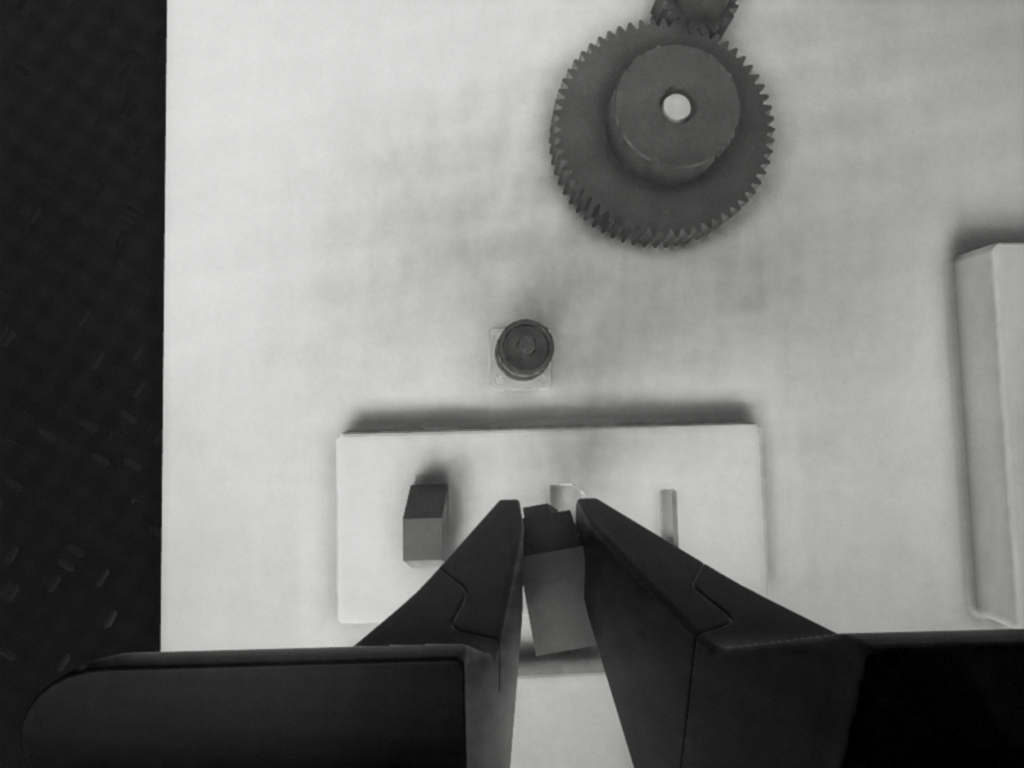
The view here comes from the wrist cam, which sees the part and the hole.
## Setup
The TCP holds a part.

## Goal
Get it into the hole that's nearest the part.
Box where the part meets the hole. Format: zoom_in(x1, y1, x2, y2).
zoom_in(450, 410, 660, 620)
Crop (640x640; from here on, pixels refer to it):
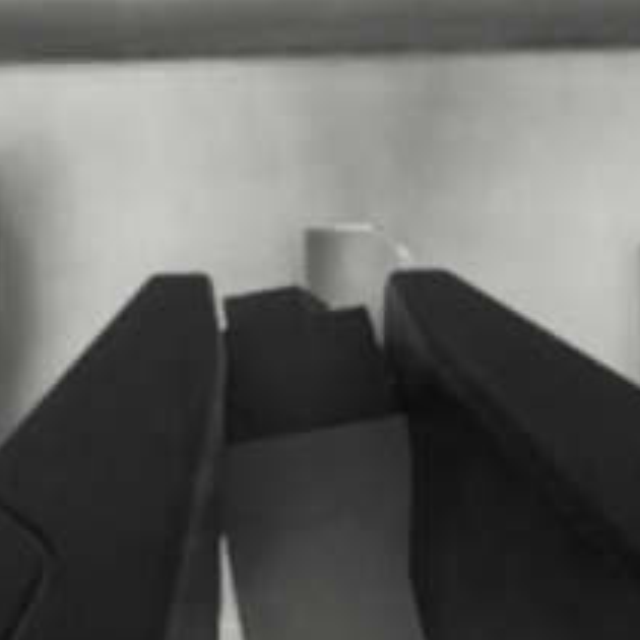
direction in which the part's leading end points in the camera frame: [-0.04, -0.19, 0.98]
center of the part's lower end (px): (289, 387)

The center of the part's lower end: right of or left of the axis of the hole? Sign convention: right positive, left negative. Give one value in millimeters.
-8.1

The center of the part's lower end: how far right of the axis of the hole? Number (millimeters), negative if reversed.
-8.1
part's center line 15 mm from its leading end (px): (311, 490)

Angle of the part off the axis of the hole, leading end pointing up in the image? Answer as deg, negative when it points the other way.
+14

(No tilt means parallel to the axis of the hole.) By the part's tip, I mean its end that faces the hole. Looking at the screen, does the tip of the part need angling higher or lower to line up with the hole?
Lower
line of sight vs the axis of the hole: 14°

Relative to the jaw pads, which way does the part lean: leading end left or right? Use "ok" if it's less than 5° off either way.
ok

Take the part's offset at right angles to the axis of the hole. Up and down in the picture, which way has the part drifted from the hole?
Down
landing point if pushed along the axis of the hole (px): (270, 341)
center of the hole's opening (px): (360, 331)
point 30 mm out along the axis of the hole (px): (422, 419)

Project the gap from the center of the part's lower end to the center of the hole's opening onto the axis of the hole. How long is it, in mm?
Can't tell exactly from nearly end-on: probably 12 to 27 mm. A look from the side would help.
